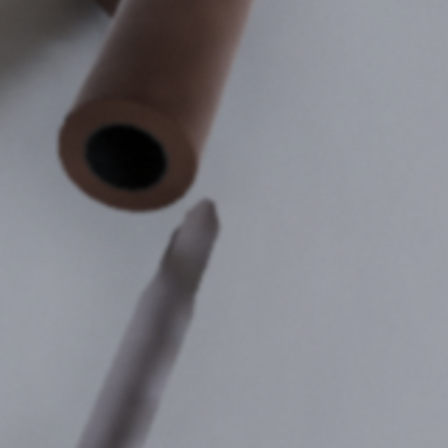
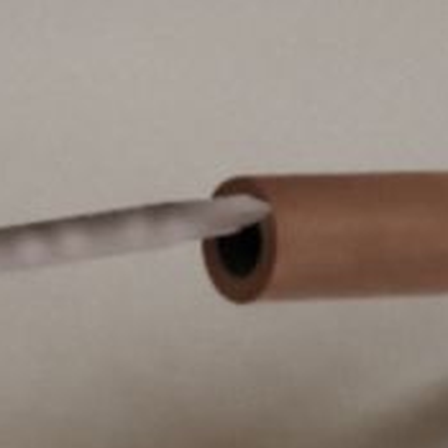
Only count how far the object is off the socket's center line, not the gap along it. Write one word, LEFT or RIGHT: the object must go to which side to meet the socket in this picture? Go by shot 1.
LEFT
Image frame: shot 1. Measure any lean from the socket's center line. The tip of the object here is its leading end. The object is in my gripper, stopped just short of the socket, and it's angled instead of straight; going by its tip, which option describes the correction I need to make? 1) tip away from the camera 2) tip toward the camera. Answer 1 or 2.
1
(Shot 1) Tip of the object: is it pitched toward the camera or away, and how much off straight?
Toward, 5°
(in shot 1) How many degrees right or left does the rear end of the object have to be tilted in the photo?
3° right.
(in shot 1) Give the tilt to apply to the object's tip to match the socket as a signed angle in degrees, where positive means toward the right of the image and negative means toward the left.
-3°
